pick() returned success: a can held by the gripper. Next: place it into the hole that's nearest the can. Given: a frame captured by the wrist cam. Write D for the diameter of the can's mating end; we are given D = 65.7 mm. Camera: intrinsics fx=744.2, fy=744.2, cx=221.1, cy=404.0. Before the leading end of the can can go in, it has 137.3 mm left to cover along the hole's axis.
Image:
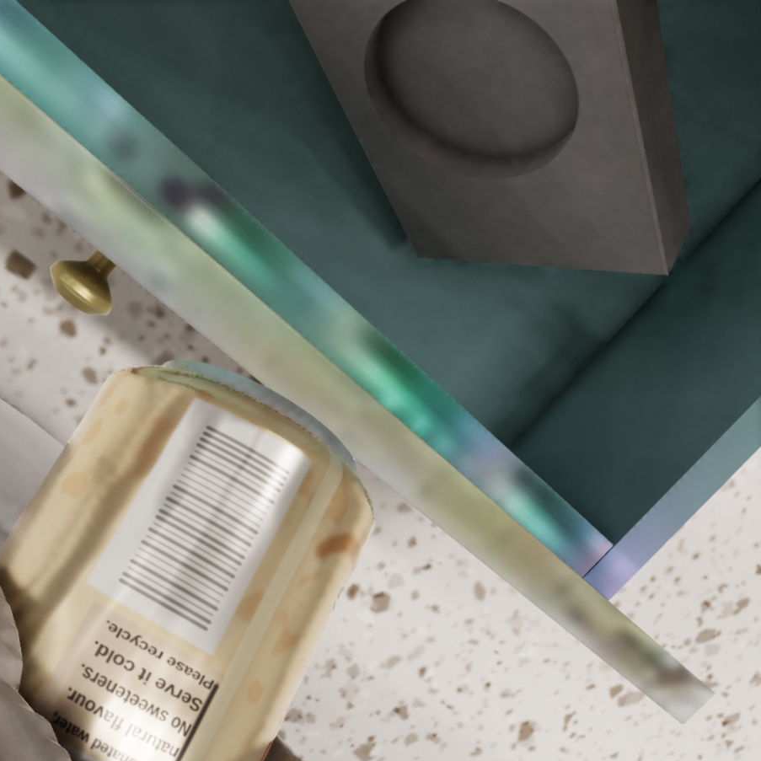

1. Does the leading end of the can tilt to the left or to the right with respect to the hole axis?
left
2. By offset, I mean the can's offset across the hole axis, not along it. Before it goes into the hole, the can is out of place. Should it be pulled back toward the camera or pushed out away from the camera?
Pushed out
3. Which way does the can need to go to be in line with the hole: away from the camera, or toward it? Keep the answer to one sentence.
It needs to go away from the camera.
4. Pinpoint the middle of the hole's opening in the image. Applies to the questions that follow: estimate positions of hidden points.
(463, 95)
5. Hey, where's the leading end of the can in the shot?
(256, 421)
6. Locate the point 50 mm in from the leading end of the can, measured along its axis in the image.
(143, 626)
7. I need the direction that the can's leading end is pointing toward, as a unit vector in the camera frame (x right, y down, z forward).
[0.48, -0.83, 0.28]
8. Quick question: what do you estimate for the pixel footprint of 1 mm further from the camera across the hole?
2.5
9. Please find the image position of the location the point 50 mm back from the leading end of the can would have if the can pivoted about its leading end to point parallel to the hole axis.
(131, 619)
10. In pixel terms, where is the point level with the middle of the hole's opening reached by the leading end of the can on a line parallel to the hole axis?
(513, 15)
